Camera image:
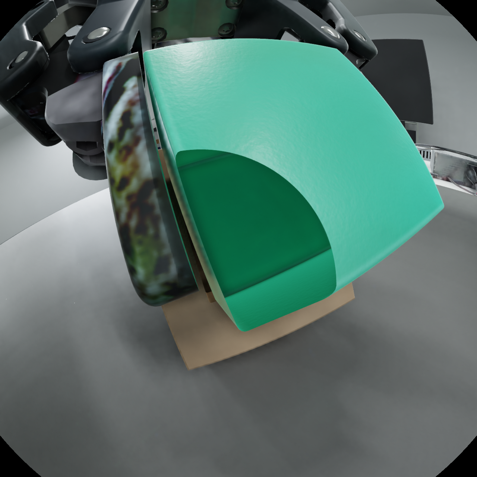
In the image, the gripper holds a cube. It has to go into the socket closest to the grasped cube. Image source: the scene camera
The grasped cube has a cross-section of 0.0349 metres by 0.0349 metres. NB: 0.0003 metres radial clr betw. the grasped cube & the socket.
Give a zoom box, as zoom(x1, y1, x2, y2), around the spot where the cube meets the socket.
zoom(120, 130, 400, 410)
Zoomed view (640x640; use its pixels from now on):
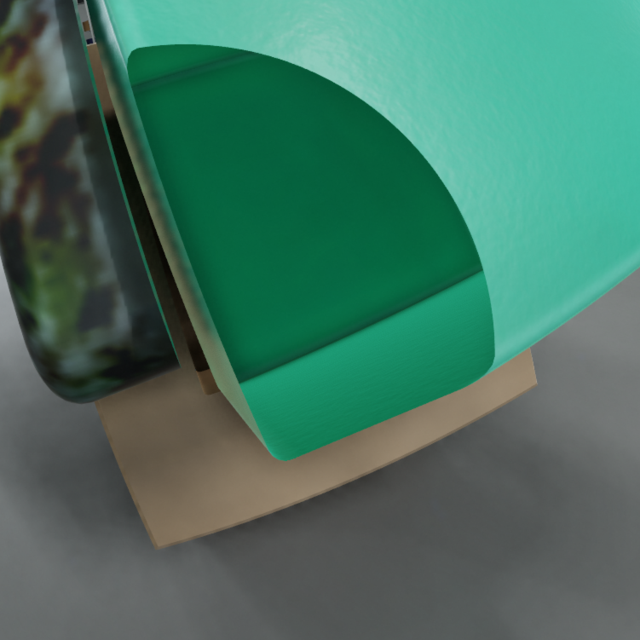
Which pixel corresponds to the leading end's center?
(307, 179)
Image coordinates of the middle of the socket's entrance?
(302, 204)
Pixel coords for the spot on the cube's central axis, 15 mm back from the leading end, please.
(349, 119)
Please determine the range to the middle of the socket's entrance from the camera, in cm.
5.8 cm
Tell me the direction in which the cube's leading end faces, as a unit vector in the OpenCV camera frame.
[-0.17, 0.21, 0.96]
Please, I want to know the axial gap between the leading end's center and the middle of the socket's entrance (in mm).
4.3
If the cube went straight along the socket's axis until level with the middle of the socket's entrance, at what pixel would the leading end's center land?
(297, 187)
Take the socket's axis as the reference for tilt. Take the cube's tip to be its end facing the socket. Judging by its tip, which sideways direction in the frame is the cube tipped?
Right
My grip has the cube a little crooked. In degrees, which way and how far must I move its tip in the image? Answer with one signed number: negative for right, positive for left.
2°
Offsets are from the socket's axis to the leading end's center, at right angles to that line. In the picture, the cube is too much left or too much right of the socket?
Too much left
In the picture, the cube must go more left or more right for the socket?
More right
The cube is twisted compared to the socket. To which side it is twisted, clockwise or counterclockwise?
Counterclockwise
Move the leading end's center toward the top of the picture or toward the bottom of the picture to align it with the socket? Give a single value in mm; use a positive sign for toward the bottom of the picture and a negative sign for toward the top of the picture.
2.0
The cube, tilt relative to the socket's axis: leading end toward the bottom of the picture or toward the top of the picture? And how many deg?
6° down
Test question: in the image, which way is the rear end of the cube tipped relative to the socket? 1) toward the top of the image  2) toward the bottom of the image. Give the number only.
1
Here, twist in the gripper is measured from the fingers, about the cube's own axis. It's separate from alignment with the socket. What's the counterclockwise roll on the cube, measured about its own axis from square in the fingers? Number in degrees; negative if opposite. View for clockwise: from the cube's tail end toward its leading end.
2
